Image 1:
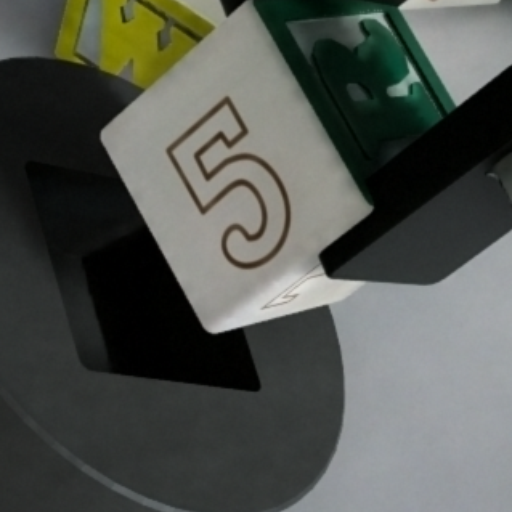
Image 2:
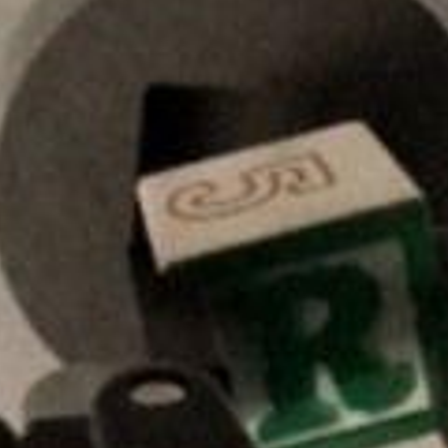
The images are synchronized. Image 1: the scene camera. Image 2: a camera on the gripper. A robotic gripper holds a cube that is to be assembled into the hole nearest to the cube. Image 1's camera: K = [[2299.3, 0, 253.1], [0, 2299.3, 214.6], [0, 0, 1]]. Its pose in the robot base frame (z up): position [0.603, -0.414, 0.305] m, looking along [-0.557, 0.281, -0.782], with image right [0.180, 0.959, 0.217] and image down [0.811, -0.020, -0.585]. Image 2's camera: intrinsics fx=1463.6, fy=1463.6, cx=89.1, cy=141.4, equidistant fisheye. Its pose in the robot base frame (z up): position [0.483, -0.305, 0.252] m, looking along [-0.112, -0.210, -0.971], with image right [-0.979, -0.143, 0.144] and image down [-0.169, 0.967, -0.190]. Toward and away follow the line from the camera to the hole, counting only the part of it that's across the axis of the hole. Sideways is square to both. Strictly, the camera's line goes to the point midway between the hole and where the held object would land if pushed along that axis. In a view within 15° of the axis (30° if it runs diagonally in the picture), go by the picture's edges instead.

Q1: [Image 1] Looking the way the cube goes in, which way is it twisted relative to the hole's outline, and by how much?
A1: Counterclockwise, 18.0°

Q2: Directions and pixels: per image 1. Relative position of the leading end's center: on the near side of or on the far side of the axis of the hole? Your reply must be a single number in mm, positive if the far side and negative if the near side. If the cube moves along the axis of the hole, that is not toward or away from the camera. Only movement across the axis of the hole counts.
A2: 3.3

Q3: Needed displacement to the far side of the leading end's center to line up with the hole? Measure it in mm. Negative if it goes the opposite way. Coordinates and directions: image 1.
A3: -3.3

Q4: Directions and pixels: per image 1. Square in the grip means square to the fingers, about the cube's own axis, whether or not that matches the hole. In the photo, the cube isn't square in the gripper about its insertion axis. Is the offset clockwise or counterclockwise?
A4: Counterclockwise
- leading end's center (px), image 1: (222, 219)
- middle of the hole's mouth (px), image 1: (144, 277)
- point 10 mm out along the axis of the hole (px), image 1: (190, 237)
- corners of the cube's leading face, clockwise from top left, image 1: (93, 133), (236, 111), (344, 301), (206, 339)
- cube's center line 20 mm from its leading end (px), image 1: (323, 138)
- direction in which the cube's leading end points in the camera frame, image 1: [-0.64, 0.51, 0.57]
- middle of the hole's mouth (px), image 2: (249, 198)
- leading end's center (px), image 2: (273, 253)
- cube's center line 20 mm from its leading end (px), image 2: (300, 313)
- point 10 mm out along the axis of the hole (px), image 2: (262, 222)
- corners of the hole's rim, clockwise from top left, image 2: (142, 82), (373, 92), (349, 306), (127, 301)
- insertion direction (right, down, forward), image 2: [-0.06, -0.28, 0.96]
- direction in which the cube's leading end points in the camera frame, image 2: [-0.04, -0.28, 0.96]
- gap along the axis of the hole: 13.3 mm
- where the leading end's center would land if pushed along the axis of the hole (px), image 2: (256, 220)
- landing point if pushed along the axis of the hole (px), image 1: (159, 272)
